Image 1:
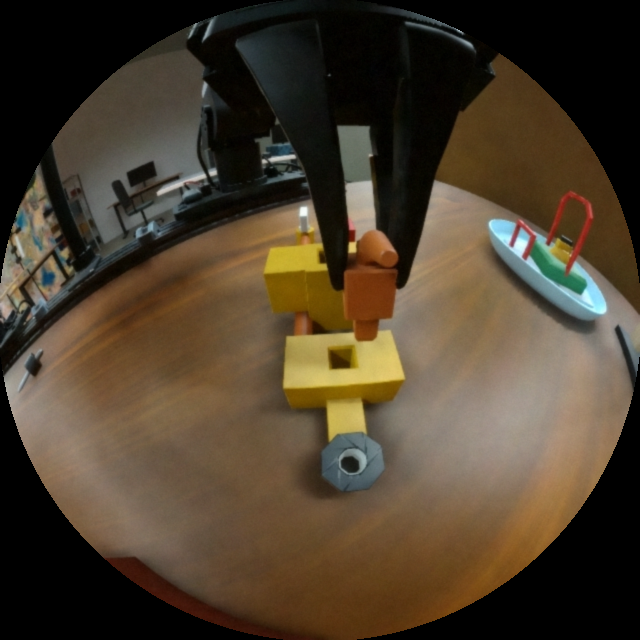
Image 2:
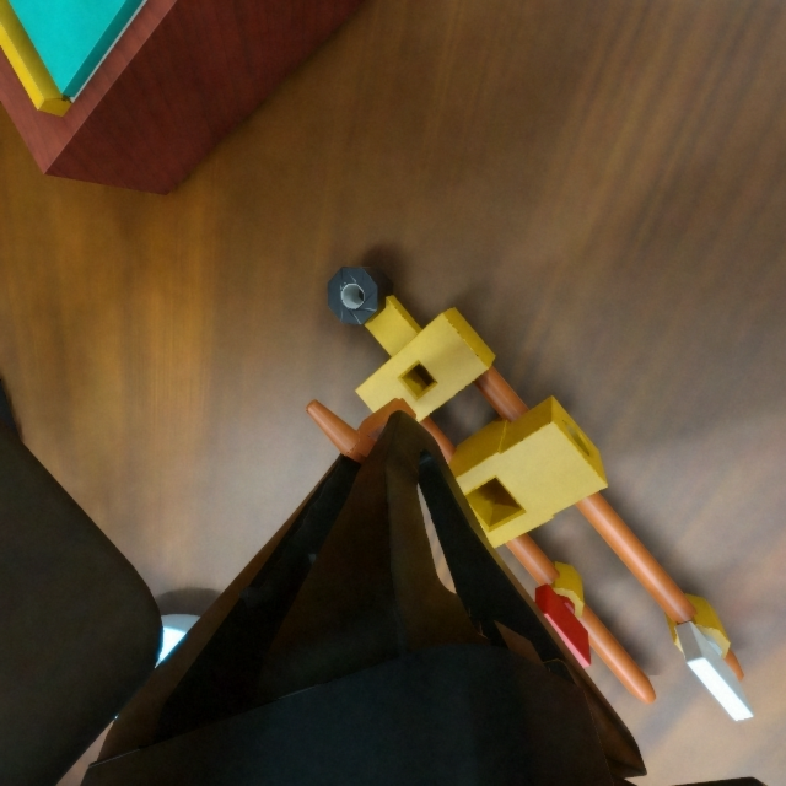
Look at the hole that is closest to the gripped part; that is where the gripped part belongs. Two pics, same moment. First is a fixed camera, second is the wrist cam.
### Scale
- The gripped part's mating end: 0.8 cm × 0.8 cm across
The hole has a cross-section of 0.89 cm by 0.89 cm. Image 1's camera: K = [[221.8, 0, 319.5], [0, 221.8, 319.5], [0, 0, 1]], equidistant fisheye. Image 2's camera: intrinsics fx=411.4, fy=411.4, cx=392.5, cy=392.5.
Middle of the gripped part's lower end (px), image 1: (364, 336)
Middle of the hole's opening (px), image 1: (342, 357)
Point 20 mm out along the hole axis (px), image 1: (345, 320)
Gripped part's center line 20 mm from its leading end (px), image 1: (366, 289)
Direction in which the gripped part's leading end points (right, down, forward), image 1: [0.08, 0.79, 0.60]
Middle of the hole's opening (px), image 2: (417, 380)
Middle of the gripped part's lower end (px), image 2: (402, 408)
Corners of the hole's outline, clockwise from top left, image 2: (398, 378), (418, 361), (436, 383), (416, 399)
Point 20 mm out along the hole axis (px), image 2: (398, 397)
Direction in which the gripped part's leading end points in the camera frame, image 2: [0.21, -0.38, 0.90]
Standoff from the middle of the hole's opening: 6.4 mm
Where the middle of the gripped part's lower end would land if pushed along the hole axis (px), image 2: (408, 403)
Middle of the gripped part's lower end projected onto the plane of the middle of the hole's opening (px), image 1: (362, 346)

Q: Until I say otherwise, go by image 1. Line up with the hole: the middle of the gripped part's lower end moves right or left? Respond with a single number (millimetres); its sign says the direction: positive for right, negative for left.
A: -7.0

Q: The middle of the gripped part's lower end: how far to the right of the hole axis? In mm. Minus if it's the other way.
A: 7.0

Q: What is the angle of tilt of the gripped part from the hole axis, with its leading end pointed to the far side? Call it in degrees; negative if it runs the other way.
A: -8

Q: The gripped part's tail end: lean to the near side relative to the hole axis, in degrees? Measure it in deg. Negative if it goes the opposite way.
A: -8

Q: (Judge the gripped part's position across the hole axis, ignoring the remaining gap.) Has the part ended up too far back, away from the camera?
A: Yes

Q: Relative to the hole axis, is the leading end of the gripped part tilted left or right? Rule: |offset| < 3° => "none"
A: Right
